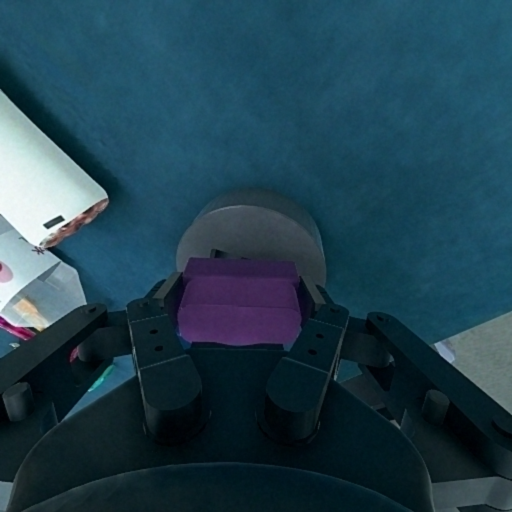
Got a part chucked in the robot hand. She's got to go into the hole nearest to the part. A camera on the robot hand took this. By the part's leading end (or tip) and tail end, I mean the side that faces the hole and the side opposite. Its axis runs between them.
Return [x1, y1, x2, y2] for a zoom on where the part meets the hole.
[170, 130, 380, 340]
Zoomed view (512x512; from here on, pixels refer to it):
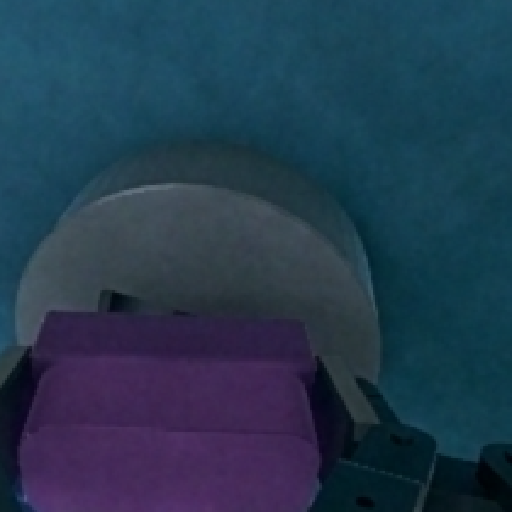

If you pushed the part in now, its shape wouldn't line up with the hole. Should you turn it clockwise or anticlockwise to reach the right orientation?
Turn it clockwise.

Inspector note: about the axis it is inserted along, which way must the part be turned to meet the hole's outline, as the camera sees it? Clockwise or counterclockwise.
clockwise

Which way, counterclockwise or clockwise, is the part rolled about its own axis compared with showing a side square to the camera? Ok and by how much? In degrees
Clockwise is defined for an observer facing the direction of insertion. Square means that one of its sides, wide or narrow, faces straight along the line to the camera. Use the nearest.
0°

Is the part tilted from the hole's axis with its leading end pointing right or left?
left

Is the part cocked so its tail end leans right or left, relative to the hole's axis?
right

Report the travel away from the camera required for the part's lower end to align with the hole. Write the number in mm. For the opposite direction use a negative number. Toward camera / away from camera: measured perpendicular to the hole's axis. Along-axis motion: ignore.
20.2
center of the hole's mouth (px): (192, 358)
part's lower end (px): (174, 365)
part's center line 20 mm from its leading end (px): (172, 418)
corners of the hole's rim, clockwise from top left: (101, 287), (307, 347), (274, 421), (85, 367)
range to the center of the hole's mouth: 20.0 cm
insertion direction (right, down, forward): [0.13, -0.54, 0.83]
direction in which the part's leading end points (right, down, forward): [-0.02, -0.55, 0.84]
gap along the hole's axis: 30.3 mm
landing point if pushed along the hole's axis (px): (192, 304)
